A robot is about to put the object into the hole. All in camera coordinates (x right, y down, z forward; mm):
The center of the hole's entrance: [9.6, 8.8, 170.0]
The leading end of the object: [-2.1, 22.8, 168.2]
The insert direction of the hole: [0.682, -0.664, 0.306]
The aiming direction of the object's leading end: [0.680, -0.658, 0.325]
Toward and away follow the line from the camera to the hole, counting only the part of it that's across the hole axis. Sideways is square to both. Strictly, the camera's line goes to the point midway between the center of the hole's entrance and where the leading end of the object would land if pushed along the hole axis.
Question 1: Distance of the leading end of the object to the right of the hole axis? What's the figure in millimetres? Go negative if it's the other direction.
+1.5
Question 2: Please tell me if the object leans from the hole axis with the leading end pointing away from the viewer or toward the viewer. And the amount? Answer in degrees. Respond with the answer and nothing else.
Away, 1°
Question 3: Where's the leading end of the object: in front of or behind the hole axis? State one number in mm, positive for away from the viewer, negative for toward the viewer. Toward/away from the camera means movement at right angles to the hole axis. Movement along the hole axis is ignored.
+4.0
